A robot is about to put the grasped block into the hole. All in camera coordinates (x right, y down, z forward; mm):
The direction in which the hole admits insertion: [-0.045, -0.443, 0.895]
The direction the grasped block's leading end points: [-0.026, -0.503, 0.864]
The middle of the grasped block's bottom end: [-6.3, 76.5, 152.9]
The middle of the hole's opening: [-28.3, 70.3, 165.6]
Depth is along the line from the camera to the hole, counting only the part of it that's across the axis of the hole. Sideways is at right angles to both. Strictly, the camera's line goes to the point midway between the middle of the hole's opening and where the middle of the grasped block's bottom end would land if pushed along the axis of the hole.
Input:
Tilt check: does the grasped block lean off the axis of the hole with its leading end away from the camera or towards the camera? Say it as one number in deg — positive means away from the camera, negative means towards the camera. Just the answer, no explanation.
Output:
-4
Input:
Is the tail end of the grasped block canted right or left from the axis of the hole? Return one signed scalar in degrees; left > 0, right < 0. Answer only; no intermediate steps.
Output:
+1
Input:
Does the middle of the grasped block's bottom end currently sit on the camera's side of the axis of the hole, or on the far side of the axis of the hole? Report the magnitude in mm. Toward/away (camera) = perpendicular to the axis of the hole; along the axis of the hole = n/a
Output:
1.9 mm to the camera's side
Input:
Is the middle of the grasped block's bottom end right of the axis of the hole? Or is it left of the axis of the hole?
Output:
Right
